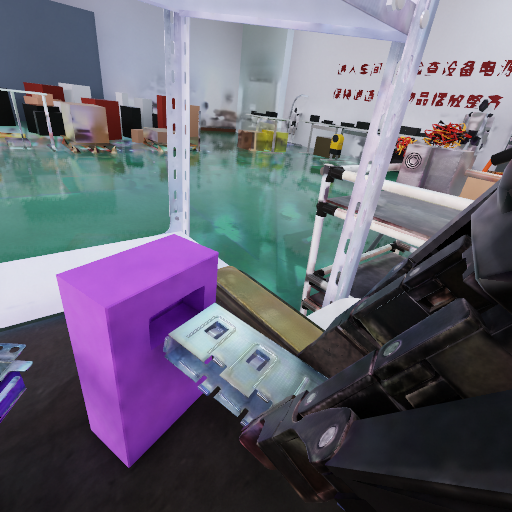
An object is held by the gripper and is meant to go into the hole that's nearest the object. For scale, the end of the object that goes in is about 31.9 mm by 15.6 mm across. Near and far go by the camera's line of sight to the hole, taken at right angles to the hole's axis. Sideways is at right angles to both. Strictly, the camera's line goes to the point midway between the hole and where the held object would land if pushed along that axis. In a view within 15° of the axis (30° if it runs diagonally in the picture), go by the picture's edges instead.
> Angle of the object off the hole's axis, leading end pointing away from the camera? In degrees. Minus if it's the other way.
-8.2
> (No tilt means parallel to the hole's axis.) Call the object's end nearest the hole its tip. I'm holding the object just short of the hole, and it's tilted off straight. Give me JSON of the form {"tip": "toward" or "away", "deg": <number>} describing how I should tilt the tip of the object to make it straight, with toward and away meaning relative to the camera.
{"tip": "away", "deg": 8.2}
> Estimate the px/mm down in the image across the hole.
2.2
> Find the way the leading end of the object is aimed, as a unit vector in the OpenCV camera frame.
[-0.80, -0.49, 0.35]
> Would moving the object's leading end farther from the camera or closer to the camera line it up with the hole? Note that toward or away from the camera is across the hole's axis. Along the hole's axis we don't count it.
Closer
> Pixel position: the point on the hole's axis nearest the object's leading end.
(188, 320)
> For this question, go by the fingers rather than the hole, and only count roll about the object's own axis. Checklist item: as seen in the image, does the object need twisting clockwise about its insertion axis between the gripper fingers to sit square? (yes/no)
No
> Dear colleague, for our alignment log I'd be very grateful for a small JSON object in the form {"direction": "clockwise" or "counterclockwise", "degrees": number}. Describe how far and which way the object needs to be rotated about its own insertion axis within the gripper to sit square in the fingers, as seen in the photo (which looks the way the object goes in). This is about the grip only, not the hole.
{"direction": "counterclockwise", "degrees": 3.0}
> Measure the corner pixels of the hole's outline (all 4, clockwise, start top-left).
(148, 317), (204, 284), (203, 313), (150, 350)
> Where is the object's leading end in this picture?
(188, 326)
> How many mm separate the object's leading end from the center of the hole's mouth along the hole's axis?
6.0 mm
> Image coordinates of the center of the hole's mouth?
(179, 315)
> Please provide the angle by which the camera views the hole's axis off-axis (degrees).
55.7 deg
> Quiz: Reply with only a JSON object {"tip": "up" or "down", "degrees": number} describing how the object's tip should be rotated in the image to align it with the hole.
{"tip": "down", "degrees": 6.6}
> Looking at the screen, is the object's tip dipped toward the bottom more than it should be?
No
